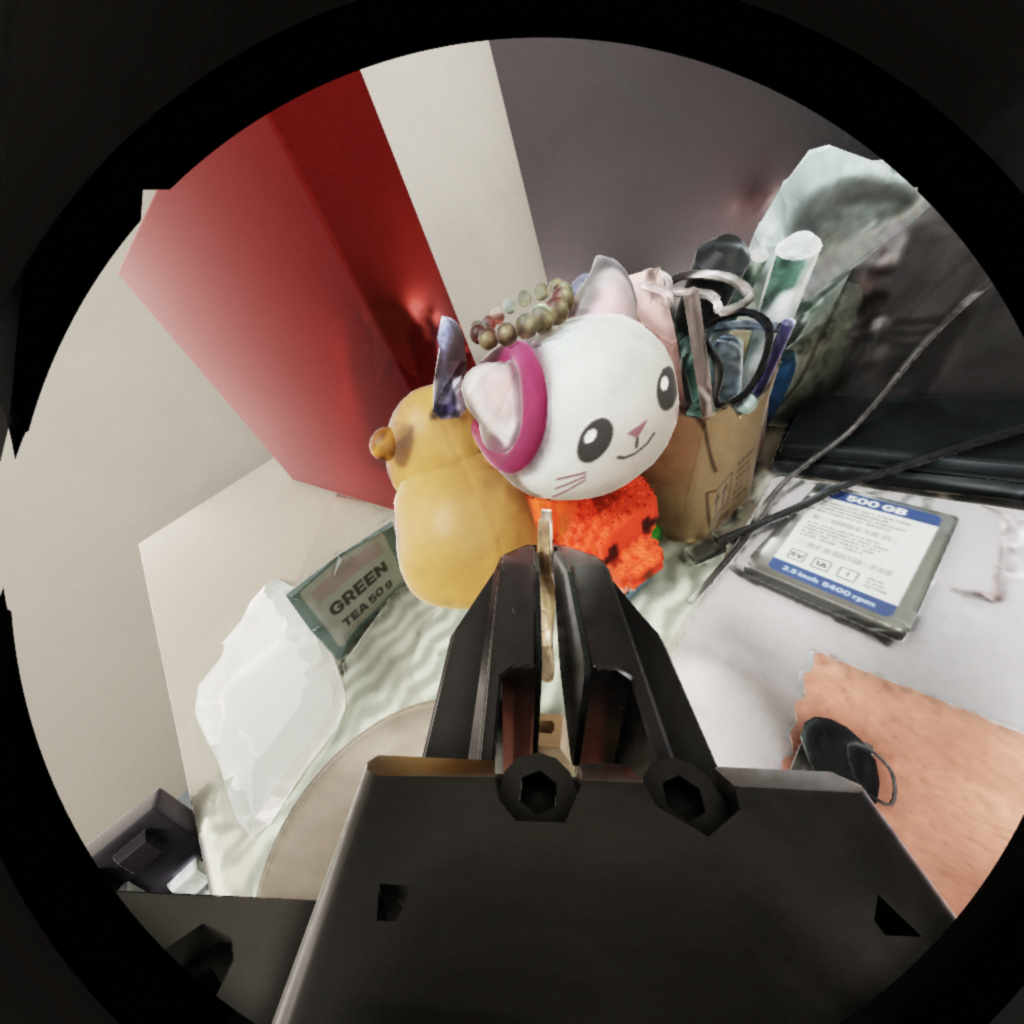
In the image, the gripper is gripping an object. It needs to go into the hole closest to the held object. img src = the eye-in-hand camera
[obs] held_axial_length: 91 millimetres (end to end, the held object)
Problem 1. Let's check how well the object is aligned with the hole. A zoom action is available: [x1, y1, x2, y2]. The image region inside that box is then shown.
[470, 650, 620, 800]
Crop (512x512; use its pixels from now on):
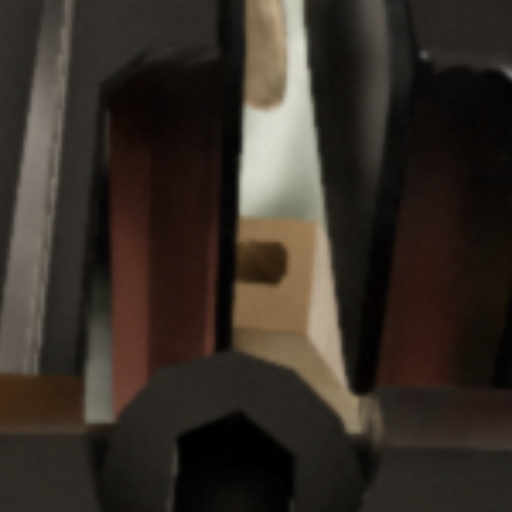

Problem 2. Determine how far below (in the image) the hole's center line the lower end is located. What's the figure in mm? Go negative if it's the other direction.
-6

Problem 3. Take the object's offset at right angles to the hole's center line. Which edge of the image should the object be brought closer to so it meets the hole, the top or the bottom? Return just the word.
bottom

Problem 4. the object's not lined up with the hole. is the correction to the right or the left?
to the left

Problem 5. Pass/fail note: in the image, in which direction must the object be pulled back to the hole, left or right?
Left

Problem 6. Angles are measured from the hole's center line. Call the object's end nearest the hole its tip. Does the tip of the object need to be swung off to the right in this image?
Yes.

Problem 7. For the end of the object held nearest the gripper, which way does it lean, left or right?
right

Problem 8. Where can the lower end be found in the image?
(262, 103)

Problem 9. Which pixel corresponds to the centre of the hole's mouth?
(259, 262)

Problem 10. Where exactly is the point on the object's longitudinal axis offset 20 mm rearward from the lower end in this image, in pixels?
(261, 18)

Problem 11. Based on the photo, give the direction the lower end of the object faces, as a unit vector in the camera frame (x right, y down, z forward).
[0.06, 0.76, 0.65]

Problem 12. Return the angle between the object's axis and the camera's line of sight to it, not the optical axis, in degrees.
25°

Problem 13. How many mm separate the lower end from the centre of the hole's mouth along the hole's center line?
29 mm

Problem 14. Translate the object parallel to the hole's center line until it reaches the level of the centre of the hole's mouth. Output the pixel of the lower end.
(319, 202)
